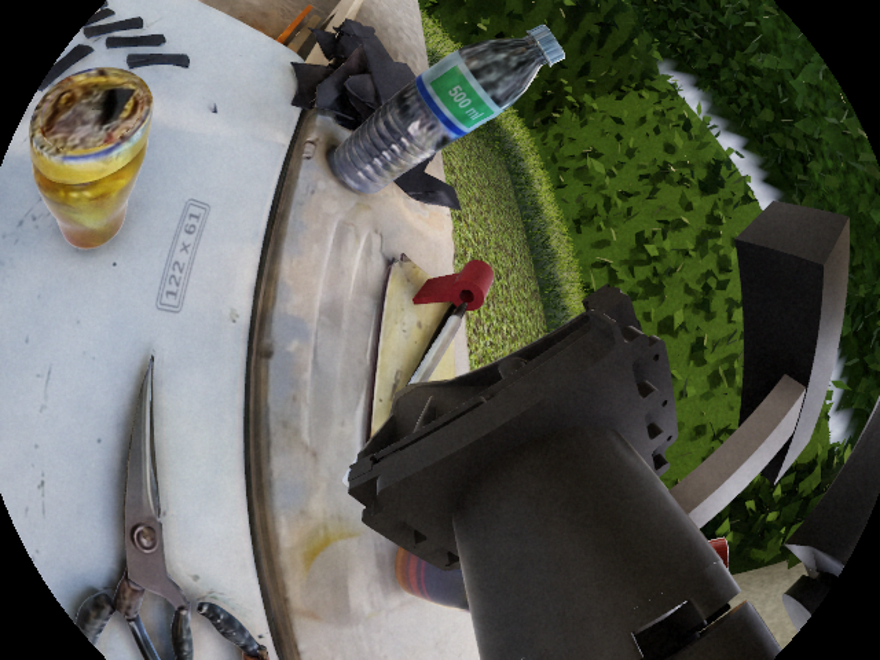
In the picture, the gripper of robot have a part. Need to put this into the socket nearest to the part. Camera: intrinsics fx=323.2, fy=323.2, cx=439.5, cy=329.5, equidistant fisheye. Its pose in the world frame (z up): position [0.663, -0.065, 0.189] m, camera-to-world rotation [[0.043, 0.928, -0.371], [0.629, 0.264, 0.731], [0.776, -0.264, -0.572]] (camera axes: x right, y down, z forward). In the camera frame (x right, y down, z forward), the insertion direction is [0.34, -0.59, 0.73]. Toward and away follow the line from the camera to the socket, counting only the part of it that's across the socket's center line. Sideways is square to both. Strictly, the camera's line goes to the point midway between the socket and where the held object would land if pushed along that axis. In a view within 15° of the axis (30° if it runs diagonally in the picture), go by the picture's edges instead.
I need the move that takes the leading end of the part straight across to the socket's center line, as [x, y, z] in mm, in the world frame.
[-1.0, -1.3, -0.8]
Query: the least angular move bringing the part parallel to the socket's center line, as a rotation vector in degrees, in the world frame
[-2, -3, 1]
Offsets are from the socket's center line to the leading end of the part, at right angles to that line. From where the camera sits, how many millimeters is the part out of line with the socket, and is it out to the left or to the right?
2 mm, to the right
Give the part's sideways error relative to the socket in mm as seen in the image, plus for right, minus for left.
+2 mm
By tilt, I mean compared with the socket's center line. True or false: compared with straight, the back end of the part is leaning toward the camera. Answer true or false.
false
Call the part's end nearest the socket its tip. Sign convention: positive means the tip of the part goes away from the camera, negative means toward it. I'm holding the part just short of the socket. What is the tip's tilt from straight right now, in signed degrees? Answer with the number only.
-2.1
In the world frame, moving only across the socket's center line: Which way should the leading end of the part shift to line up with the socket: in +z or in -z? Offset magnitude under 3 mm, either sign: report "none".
none
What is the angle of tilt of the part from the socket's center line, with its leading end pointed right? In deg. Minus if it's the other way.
+2.5
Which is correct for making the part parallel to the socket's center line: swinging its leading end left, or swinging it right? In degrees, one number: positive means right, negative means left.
-2.5
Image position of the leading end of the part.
[465, 303]
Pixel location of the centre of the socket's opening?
[466, 296]
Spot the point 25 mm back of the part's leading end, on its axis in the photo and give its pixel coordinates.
[453, 322]
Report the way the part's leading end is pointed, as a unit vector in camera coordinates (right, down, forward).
[0.39, -0.60, 0.70]
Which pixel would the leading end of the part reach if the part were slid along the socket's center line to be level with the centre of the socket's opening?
[468, 297]
